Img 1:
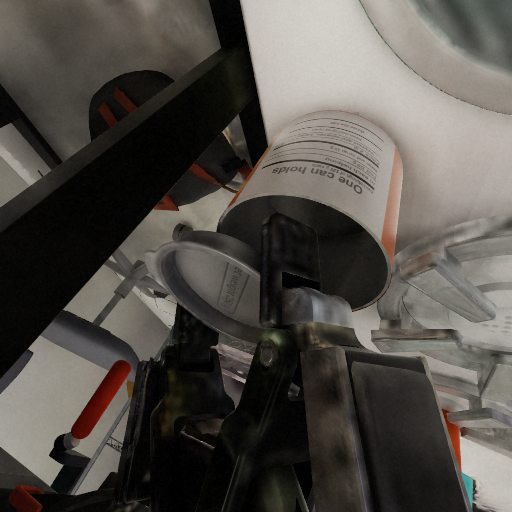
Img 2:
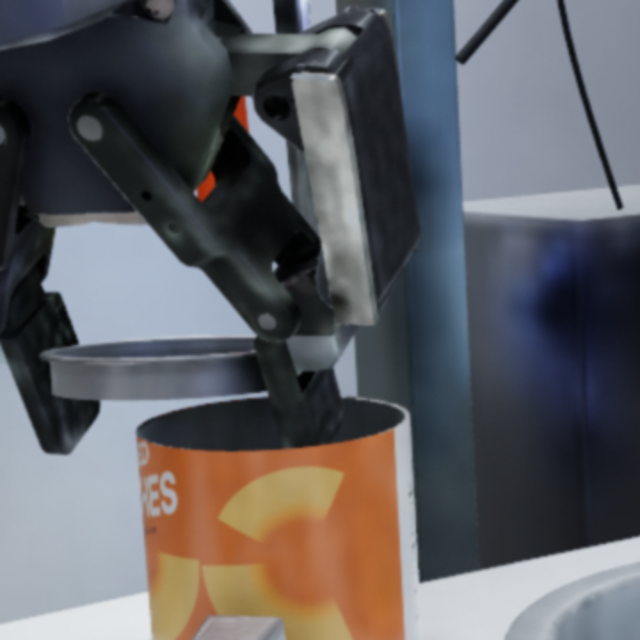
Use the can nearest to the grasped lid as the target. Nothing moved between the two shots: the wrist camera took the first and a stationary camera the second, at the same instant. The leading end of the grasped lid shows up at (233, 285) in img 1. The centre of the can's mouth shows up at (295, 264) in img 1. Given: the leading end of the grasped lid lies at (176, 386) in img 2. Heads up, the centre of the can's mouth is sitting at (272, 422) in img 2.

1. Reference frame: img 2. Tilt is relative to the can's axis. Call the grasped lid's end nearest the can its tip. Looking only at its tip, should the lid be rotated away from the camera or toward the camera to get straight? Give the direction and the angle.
Away from the camera, 4°
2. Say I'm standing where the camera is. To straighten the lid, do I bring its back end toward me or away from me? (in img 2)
Toward
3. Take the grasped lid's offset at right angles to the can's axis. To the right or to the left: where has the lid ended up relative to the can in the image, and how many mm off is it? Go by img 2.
To the left, 22.5 mm
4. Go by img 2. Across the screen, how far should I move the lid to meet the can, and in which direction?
22.5 mm to the right
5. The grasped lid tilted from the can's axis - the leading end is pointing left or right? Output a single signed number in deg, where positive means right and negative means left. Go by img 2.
-1
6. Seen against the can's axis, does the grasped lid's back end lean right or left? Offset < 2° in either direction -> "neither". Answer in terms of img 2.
neither
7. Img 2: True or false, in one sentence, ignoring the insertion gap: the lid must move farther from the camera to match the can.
False, it must not move farther from the camera.
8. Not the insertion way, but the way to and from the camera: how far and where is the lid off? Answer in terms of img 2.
19.3 mm too far from the camera
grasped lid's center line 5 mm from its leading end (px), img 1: (227, 294)
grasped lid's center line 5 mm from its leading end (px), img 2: (175, 366)
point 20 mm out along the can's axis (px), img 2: (267, 338)
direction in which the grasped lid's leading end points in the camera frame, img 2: [0.04, 0.99, 0.09]
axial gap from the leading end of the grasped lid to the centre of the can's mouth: 6.8 mm
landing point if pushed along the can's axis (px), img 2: (178, 413)
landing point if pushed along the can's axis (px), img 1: (239, 273)
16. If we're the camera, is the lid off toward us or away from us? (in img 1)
away from us
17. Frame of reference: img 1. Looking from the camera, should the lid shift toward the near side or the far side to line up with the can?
Near side
